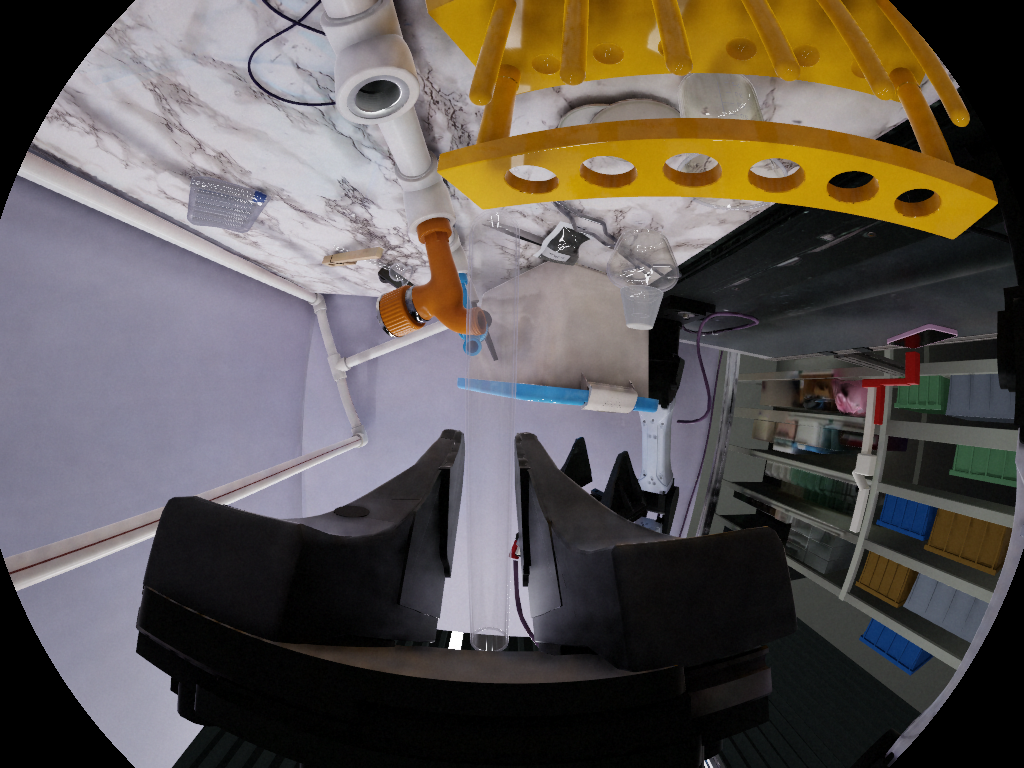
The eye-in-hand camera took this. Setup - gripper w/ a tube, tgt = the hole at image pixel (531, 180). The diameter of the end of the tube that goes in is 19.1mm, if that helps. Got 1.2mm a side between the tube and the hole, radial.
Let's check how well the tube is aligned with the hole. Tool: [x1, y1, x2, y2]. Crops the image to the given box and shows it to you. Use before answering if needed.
[400, 80, 690, 370]
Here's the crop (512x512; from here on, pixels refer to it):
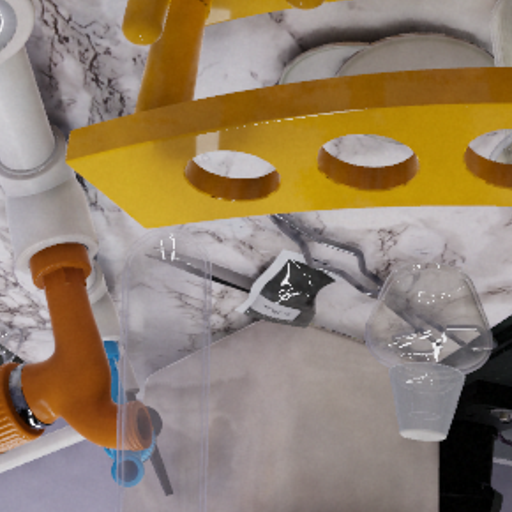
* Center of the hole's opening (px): (232, 177)
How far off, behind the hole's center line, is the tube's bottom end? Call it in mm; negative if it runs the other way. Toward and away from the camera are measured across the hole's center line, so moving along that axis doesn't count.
-0.3
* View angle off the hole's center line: 58°
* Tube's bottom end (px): (168, 230)
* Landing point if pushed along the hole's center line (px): (178, 169)
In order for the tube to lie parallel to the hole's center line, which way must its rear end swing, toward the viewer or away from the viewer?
Toward
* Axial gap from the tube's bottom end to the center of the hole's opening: 16.6 mm
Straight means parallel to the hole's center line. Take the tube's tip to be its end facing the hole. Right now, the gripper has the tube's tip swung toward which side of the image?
Left
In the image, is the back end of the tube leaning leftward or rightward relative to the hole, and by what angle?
Rightward, 6°
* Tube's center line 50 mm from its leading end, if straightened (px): (138, 448)
